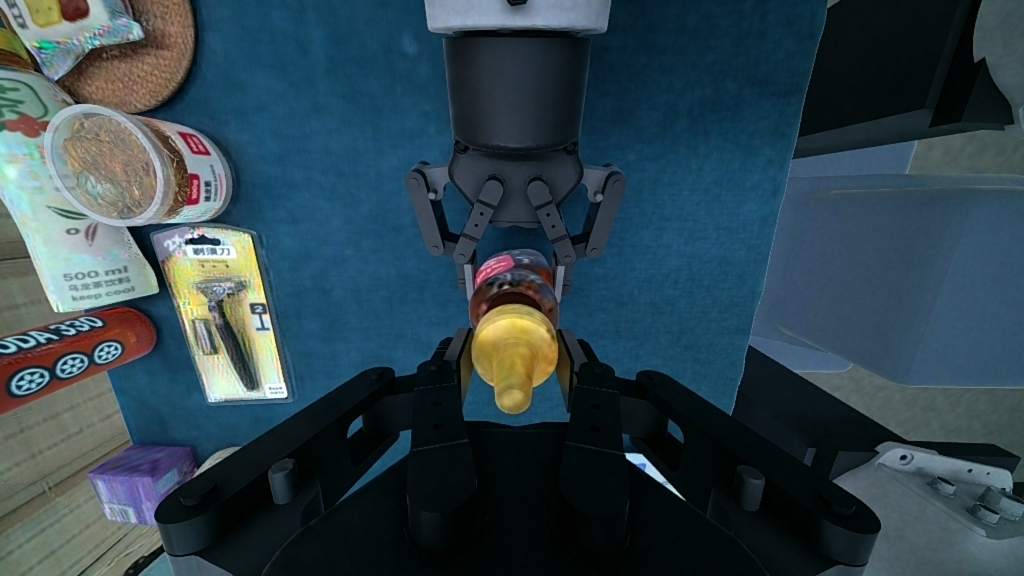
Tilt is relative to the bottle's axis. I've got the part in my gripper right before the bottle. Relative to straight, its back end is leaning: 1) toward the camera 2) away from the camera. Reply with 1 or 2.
2
